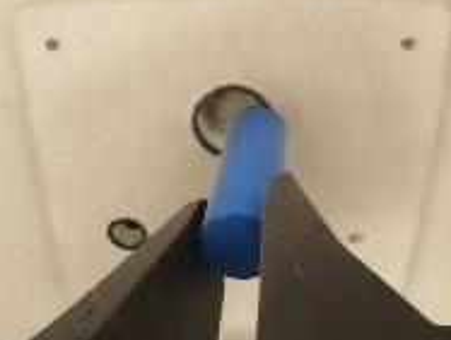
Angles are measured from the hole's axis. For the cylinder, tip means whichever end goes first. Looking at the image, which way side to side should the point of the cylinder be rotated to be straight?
Left
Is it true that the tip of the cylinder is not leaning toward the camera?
Yes
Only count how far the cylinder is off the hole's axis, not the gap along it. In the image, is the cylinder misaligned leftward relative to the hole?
No
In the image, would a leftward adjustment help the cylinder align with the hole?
Yes
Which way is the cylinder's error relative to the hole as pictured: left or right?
Right
